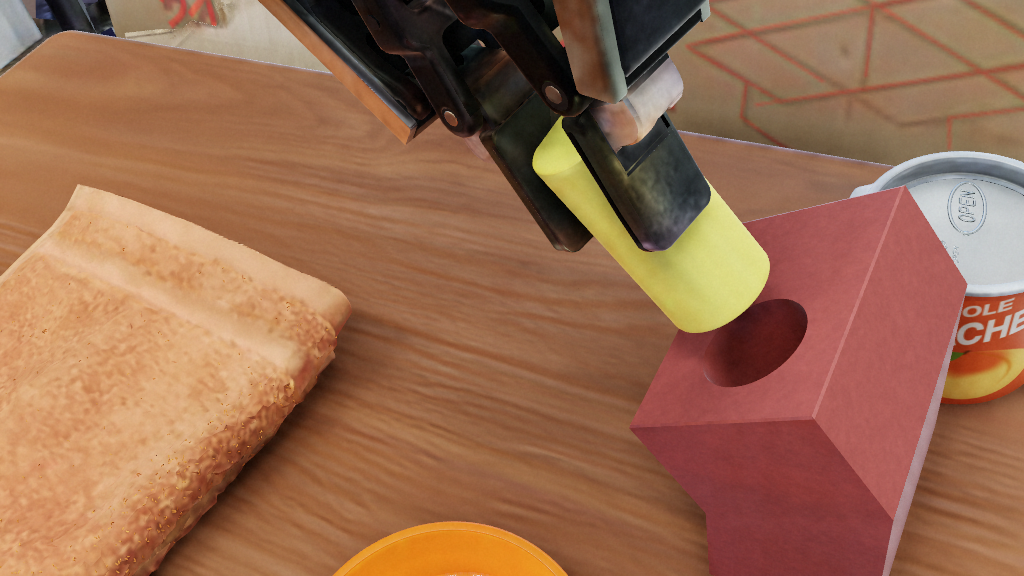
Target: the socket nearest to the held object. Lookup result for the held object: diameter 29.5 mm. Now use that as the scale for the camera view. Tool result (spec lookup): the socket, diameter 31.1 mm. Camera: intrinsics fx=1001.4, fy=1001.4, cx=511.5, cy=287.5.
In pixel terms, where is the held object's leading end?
(719, 288)

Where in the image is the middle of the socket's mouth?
(753, 341)

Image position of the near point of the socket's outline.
(775, 370)

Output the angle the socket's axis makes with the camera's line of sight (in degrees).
56°

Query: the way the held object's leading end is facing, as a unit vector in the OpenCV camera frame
[0.64, 0.63, 0.44]

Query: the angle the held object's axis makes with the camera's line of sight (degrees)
56°

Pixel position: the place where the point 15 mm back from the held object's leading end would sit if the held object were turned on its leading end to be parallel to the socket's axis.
(688, 248)

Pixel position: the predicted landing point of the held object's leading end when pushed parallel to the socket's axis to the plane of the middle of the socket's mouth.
(754, 333)

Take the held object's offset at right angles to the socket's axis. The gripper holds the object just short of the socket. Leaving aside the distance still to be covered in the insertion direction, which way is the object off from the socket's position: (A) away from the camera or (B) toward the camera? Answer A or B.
A

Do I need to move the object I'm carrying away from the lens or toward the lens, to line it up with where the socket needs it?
I need to move it toward the lens.

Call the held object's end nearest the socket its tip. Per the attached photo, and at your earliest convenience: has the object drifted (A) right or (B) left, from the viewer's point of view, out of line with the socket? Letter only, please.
A

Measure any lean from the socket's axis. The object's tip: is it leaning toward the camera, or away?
away

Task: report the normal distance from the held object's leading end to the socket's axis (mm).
3.1 mm
